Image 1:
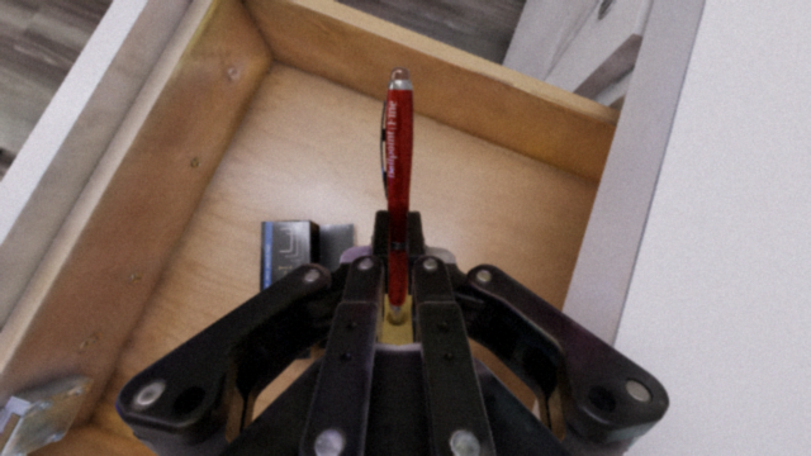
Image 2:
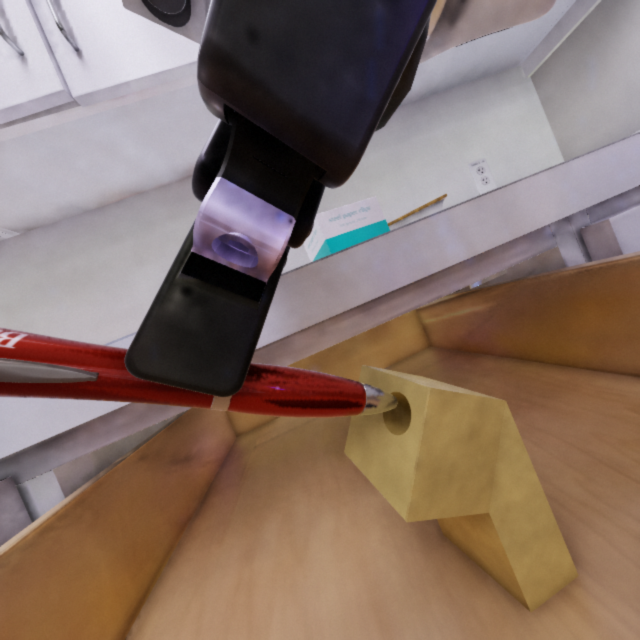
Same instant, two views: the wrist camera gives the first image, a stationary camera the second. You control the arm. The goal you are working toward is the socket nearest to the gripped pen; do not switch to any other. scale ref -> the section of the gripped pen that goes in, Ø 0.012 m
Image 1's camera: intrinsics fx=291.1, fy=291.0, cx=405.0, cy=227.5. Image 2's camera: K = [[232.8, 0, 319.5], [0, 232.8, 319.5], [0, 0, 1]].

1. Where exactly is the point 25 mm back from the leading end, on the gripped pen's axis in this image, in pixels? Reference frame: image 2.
(329, 395)
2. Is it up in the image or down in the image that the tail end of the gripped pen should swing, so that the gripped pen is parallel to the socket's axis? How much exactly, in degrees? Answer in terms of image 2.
1° up
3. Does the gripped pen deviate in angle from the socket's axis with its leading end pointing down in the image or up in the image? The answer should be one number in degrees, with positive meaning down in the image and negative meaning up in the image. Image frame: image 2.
-1
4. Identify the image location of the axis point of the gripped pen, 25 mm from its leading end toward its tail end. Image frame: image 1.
(397, 286)
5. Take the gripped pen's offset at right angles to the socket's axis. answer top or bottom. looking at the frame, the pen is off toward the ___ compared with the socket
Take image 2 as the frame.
top
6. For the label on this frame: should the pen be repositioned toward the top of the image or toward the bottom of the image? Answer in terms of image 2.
Bottom
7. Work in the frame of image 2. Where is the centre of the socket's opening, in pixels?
(395, 412)
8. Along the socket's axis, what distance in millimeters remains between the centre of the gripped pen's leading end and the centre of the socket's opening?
1.2 mm
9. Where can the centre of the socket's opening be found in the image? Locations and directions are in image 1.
(397, 317)
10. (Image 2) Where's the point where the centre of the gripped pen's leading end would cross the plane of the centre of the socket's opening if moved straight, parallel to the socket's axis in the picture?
(397, 402)
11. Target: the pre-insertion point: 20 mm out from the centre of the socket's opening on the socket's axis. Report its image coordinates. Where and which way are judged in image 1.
(398, 292)
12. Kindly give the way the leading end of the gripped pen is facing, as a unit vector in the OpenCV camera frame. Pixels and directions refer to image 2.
[0.90, 0.22, 0.39]
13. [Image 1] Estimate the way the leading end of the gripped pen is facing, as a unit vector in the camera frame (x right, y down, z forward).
[-0.02, 0.90, 0.43]
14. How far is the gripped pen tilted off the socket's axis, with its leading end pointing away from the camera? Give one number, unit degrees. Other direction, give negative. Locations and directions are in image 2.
1
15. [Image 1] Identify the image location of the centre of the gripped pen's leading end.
(396, 320)
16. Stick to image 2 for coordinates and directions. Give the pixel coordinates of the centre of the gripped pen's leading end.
(394, 402)
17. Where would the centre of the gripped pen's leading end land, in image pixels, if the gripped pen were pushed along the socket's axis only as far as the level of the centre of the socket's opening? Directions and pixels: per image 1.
(396, 321)
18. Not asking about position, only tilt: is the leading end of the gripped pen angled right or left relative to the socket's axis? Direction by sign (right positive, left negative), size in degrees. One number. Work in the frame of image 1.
1
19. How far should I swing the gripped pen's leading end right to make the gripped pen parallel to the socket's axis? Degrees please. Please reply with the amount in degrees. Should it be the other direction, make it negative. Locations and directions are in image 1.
-1
